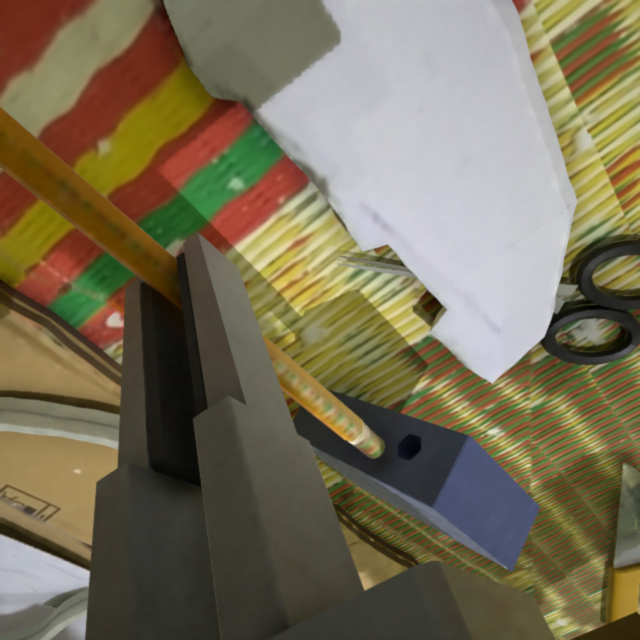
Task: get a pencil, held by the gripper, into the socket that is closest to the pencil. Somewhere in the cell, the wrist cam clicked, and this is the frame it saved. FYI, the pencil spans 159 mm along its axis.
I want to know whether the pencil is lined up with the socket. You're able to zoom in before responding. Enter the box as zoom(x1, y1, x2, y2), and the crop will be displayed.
zoom(280, 360, 440, 520)
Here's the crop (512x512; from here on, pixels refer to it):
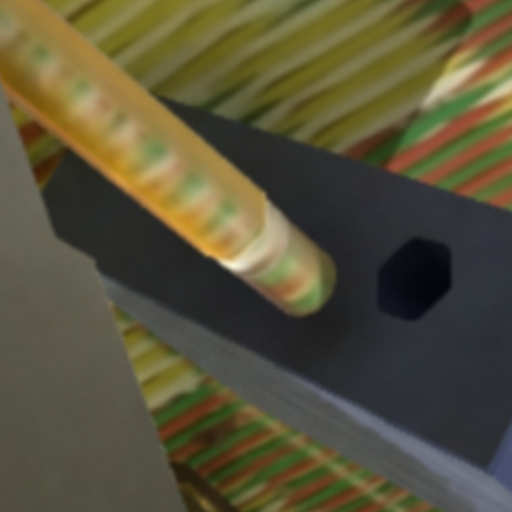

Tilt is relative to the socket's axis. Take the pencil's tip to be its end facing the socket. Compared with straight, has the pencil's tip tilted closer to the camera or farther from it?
Farther from the camera.

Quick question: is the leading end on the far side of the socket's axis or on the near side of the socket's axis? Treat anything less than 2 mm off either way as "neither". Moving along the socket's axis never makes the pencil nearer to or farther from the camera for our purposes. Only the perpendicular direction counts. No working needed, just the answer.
Far side

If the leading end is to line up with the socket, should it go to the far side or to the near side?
Near side
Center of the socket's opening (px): (413, 278)
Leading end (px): (310, 286)
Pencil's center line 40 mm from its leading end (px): (64, 82)
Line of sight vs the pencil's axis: 40°
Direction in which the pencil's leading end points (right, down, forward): [0.58, 0.57, 0.58]
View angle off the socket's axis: 43°
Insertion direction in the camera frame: [0.63, 0.60, 0.50]
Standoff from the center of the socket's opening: 3.5 mm
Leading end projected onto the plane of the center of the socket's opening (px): (330, 303)
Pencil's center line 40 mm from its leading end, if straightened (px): (42, 65)
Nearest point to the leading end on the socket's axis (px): (394, 261)
